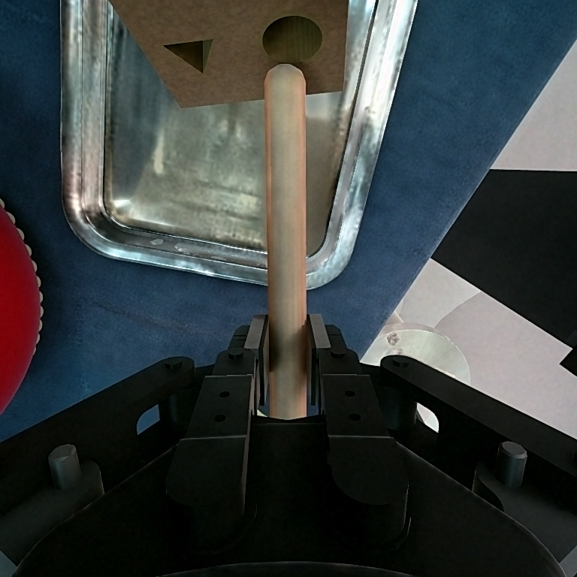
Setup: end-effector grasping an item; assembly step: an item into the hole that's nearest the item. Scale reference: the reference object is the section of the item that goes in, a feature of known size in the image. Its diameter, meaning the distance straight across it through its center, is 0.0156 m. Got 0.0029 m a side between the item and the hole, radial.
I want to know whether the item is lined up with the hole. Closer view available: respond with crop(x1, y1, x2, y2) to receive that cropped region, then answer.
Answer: crop(170, 0, 430, 260)
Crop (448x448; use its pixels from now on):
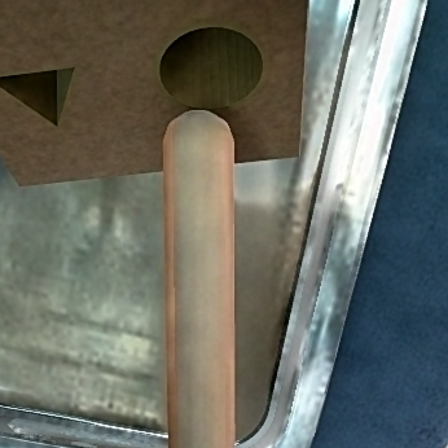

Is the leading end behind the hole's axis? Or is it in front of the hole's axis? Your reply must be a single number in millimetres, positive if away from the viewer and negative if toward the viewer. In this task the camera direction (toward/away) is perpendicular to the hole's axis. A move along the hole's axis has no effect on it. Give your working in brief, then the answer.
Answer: Leading end at [198, 118], hole at [211, 71]
Gap along the axis ≈ 4.9 mm
Pushed straight in, it lands at [197, 97]
Its miss has a component of 25.6 px away from the viewer
Scale that way ≈ 3.56 px/mm
Offset = 25.6 / 3.56 = 7.2 mm
Answer: 7.2

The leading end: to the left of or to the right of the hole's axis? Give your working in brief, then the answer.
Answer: Leading end at [198, 118], hole at [211, 71]
Gap along the axis ≈ 4.9 mm
Pushed straight in, it lands at [197, 97]
Its miss has a component of 15.0 px to the left
Scale that way ≈ 4.67 px/mm
Offset = 15.0 / 4.67 = 3.2 mm
Answer: Left

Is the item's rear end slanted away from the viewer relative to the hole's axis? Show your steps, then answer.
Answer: If it were straight, the item would be seen about 53° from end-on
It's seen about 67° from end-on
Its rear end leans 67 - 53 = 14° away from the viewer, so its leading end points toward the viewer
Answer: Yes

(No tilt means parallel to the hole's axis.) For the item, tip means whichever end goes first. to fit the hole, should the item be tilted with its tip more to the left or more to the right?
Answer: left

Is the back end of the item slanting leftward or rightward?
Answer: It slants leftward.

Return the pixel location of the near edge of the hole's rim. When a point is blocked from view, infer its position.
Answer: [209, 27]

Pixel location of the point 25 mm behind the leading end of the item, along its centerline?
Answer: [199, 237]

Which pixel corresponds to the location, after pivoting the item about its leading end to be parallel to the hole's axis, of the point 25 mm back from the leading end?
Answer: [202, 226]
